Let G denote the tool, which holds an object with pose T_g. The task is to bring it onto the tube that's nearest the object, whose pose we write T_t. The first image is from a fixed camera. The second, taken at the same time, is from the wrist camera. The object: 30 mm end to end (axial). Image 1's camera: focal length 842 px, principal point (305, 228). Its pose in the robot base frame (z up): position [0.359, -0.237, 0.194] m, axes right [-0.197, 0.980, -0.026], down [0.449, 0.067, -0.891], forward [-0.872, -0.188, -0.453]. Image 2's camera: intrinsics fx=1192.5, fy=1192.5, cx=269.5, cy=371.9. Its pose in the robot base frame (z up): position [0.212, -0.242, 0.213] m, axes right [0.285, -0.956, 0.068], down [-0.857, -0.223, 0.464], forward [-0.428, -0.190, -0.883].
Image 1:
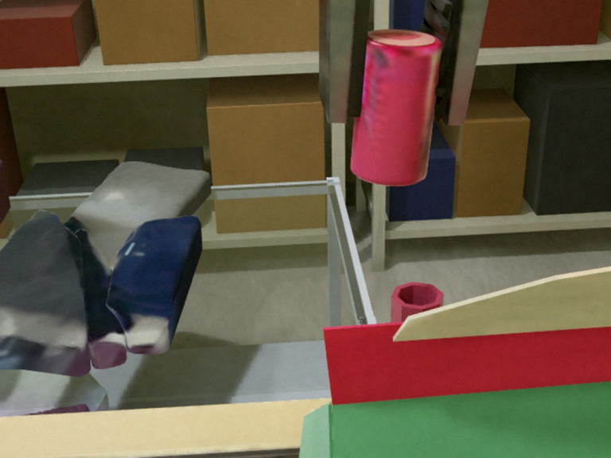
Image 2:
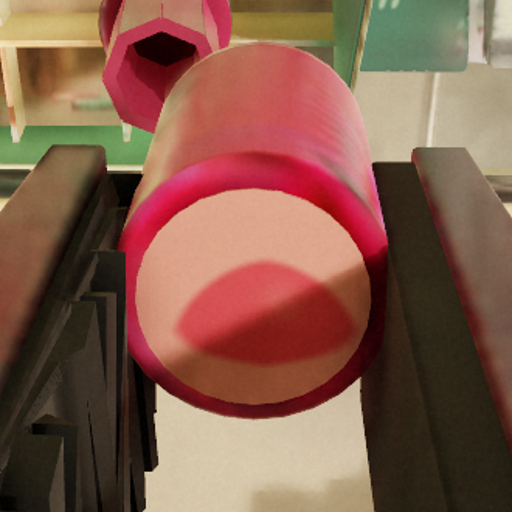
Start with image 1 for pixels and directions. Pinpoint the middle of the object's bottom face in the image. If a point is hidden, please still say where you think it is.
(388, 171)

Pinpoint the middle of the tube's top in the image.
(417, 295)

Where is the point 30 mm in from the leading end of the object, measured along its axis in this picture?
(401, 38)

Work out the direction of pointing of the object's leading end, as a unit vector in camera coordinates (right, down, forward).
[-0.05, 0.89, 0.44]

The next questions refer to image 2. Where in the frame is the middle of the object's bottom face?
(261, 146)

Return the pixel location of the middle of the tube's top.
(163, 78)

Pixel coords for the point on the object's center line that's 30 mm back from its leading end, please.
(253, 300)

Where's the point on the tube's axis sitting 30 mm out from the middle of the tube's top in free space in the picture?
(159, 165)

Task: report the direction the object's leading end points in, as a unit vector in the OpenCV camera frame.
[0.01, -0.47, 0.88]

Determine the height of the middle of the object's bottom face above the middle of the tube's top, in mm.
34.6 mm

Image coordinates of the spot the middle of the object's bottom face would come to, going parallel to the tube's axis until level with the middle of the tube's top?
(241, 50)

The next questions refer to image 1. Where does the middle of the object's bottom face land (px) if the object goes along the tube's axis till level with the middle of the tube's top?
(385, 303)

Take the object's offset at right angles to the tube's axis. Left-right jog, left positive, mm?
-7.6 mm

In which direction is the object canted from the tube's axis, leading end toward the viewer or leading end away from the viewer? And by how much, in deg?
toward, 1°

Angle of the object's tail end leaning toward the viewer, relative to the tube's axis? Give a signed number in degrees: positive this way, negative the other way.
-1

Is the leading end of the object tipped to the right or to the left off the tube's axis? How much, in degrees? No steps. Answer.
left, 4°

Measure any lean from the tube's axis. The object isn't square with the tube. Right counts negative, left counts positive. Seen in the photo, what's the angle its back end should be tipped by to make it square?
4°

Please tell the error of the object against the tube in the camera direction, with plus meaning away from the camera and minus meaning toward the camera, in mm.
-4.5 mm

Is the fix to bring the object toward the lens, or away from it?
Away from the lens, 4.5 mm.

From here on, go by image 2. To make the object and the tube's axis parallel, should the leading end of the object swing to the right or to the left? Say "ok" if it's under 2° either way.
left
